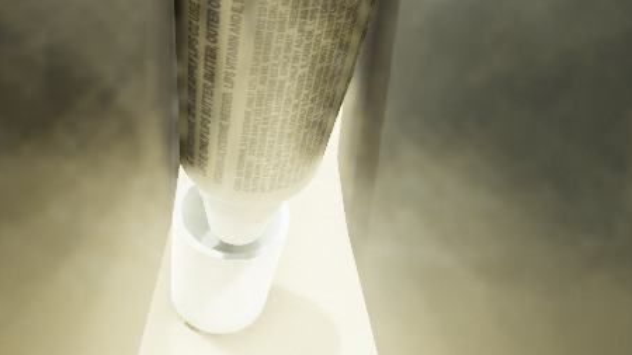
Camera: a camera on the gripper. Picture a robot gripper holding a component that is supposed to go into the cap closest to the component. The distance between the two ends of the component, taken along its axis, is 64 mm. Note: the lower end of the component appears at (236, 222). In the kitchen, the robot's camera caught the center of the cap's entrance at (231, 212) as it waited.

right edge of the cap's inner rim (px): (281, 221)
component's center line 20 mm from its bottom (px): (254, 121)
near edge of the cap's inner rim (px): (224, 252)
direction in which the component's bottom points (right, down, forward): [-0.06, 0.53, 0.85]
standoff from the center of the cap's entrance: 3.8 mm
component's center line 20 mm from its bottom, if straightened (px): (259, 105)
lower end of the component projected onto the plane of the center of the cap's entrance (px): (232, 241)
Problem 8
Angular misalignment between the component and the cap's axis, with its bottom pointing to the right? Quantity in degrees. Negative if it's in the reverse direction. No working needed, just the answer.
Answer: 1
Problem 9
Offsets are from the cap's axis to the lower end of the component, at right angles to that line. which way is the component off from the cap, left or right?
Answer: right
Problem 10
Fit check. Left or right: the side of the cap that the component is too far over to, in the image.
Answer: Right
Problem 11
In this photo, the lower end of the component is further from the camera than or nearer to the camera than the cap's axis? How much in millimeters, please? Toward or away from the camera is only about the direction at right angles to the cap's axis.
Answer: 4.5 mm nearer
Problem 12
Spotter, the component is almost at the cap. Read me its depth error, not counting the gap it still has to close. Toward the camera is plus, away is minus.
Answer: +4.5 mm
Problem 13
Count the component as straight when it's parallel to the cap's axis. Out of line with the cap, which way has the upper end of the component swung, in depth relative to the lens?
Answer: Toward the lens
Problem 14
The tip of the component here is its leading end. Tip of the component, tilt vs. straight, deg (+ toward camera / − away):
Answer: -7°
